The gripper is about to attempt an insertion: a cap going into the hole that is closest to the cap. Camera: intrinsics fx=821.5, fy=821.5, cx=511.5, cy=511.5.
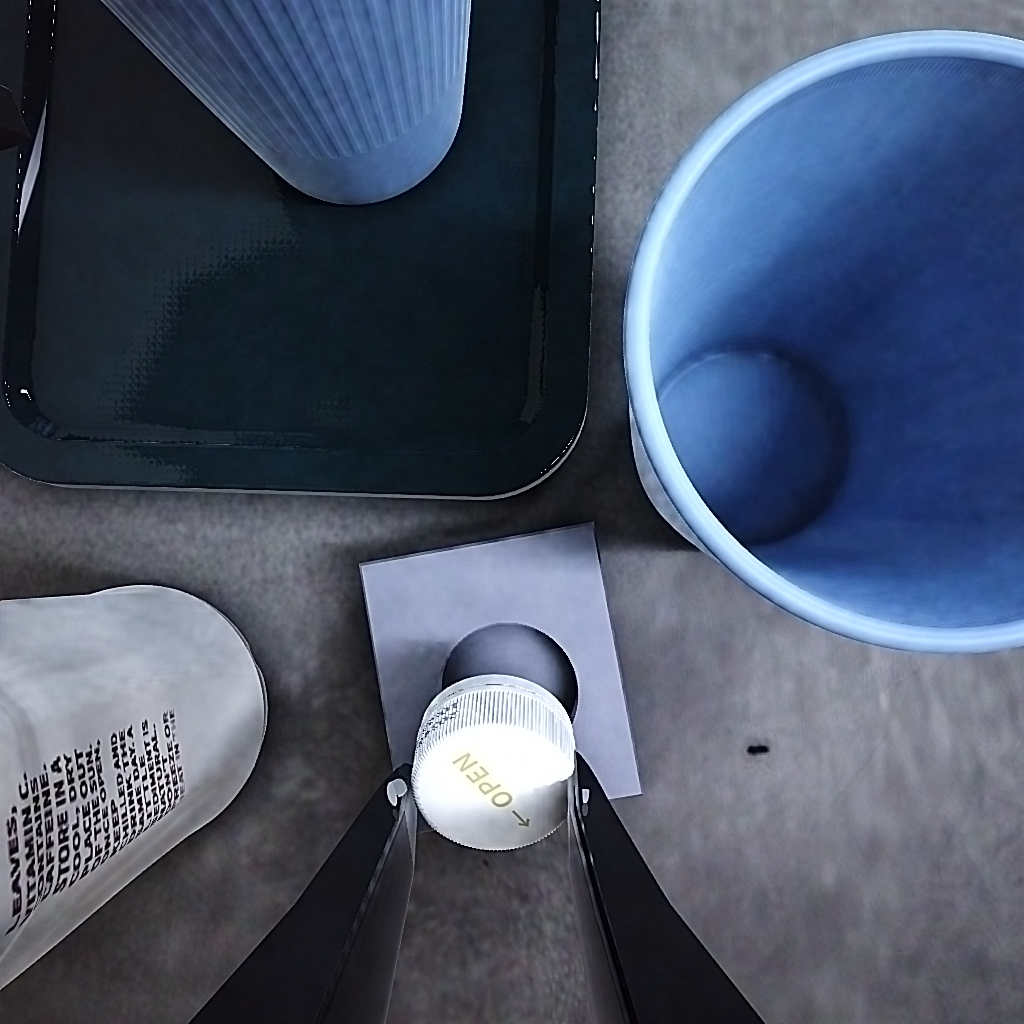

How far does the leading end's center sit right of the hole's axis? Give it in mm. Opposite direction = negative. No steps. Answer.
-1

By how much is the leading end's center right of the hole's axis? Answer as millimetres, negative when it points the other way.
-1

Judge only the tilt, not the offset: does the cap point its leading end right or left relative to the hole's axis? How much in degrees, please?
0°

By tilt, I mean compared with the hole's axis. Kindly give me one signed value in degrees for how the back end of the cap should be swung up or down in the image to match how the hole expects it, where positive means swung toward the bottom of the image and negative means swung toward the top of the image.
-28°

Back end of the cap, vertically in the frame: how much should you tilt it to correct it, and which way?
28°, up

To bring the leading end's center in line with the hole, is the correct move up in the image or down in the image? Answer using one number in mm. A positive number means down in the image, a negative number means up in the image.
-5

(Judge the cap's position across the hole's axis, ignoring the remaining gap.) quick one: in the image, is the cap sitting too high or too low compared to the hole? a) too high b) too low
b

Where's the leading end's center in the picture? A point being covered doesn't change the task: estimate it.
(496, 736)

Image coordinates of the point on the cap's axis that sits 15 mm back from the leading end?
(493, 792)

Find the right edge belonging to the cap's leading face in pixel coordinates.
(573, 736)

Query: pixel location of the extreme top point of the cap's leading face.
(494, 673)

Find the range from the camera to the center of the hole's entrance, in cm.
18.7 cm

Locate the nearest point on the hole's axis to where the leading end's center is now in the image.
(503, 712)

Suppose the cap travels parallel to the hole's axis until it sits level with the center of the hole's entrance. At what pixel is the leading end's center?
(501, 715)
